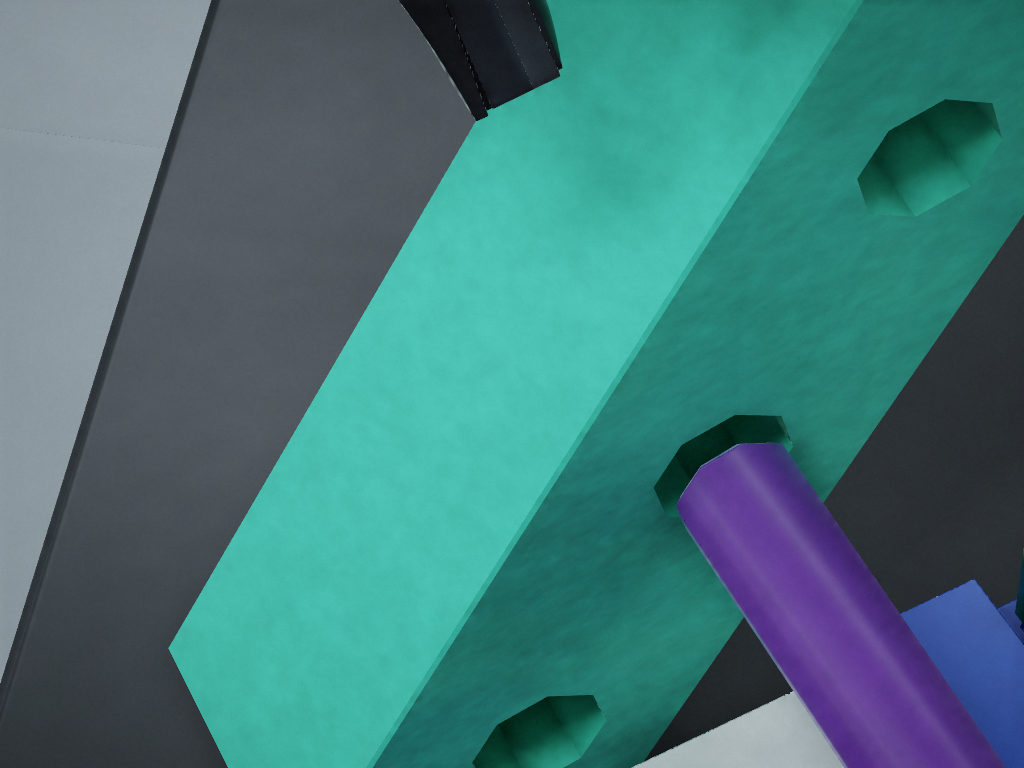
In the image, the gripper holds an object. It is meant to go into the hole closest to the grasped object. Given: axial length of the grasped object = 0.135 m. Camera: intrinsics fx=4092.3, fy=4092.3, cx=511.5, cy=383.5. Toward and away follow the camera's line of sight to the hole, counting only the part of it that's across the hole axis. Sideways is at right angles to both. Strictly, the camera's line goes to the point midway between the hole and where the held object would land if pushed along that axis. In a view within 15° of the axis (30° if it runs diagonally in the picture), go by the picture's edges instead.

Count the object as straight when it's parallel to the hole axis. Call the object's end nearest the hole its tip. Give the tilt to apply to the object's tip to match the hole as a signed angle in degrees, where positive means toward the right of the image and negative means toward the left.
+2°
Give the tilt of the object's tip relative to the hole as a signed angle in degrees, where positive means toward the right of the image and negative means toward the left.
-2°
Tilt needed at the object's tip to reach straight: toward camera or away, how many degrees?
Away, 2°
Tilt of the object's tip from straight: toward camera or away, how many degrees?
Toward, 2°
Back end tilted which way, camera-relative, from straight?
Away from the camera.
